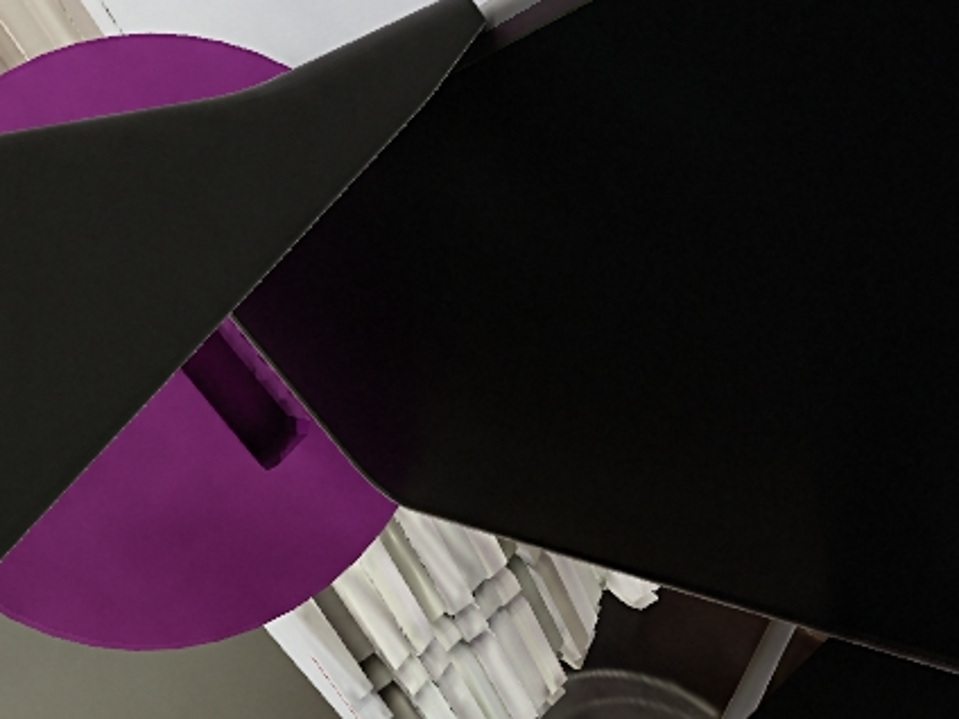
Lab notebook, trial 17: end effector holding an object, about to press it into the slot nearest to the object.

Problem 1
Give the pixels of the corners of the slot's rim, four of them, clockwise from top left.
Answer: x=44, y=204, x=98, y=162, x=315, y=426, x=268, y=474

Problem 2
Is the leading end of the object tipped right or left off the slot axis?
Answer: left

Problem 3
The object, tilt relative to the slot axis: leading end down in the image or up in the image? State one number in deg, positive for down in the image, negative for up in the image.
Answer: +0.3

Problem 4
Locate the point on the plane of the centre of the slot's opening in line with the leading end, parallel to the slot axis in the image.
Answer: x=239, y=350

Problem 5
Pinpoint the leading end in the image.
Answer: x=284, y=349

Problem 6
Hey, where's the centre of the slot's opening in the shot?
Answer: x=183, y=318

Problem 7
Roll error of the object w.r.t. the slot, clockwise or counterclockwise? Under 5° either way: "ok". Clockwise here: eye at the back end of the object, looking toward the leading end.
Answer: ok

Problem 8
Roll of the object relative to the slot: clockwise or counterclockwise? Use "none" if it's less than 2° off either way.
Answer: none

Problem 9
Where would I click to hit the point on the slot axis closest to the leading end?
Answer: x=218, y=311

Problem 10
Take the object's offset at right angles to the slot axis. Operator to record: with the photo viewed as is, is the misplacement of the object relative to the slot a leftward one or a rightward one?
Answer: Rightward

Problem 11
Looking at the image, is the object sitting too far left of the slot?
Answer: No

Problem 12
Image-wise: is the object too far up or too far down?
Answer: Too far down

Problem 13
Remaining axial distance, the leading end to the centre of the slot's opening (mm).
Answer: Can't tell exactly when looking along the axis: probably 25 to 46 mm. A look from the side would help.
